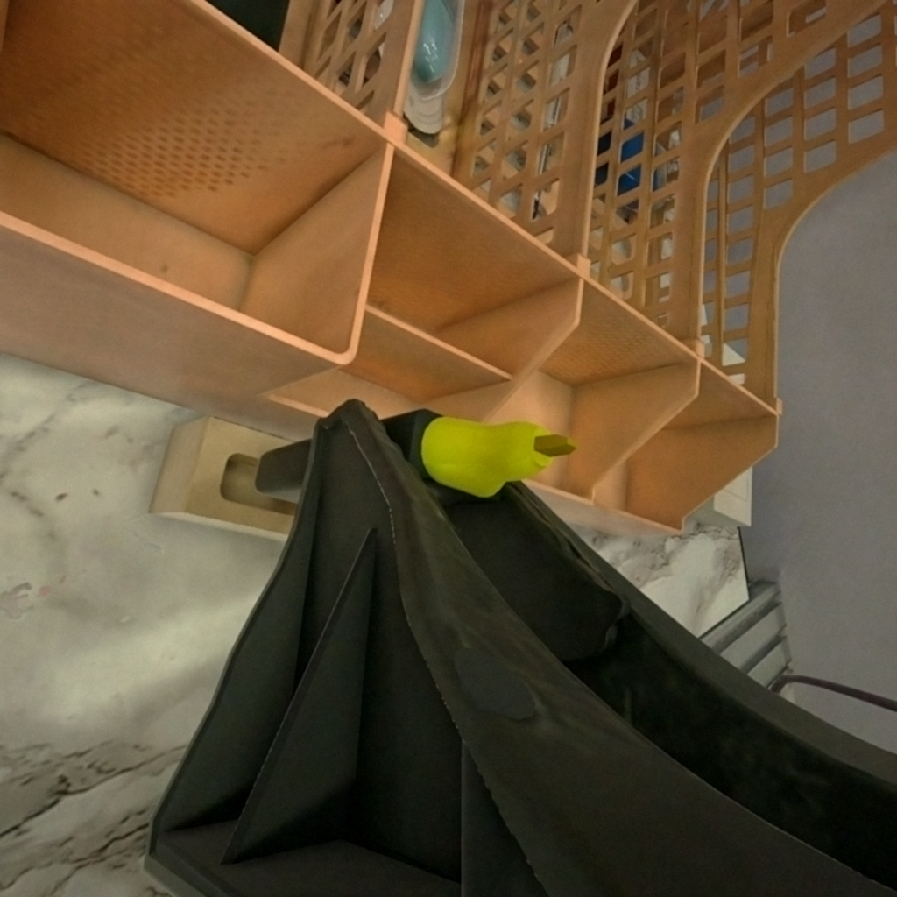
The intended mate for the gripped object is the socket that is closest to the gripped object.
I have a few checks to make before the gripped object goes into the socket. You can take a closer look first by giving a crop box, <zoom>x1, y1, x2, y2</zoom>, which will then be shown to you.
<zoom>200, 320, 550, 670</zoom>
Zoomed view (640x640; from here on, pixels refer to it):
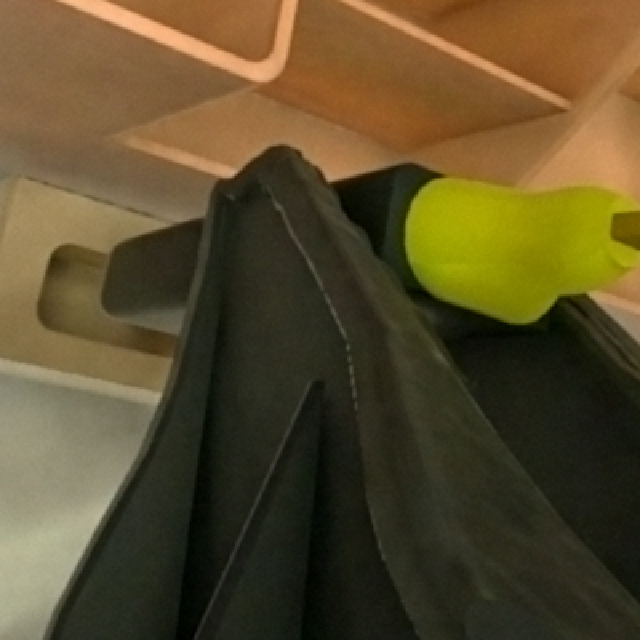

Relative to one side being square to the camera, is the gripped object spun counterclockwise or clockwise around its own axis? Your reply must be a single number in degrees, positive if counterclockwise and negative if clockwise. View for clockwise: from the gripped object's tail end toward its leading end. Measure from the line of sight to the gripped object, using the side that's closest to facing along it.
-21.6

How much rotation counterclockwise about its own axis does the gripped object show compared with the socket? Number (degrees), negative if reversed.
0.1

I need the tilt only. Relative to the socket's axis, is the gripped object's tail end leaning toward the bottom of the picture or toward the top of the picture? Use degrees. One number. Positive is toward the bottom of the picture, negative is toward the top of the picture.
-0.8

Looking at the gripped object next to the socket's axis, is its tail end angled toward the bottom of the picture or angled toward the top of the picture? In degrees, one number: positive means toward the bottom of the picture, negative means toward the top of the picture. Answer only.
-0.8

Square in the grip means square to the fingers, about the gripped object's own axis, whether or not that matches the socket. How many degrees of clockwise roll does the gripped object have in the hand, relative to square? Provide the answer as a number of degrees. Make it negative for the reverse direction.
1.2

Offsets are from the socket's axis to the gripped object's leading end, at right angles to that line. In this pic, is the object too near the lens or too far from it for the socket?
Too far

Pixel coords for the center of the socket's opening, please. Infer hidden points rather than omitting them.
(123, 303)

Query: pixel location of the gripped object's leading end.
(171, 295)

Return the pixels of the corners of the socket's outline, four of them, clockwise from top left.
(53, 238), (205, 282), (187, 363), (30, 326)

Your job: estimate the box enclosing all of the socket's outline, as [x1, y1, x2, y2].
[30, 238, 205, 363]

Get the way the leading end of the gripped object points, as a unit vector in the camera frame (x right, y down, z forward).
[-0.65, 0.11, 0.75]

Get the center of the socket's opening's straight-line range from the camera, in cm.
18.8 cm

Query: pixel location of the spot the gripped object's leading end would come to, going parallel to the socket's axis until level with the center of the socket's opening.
(138, 299)

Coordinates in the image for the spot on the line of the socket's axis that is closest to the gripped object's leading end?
(155, 299)

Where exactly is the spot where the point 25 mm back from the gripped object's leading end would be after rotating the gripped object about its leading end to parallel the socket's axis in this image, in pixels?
(252, 286)
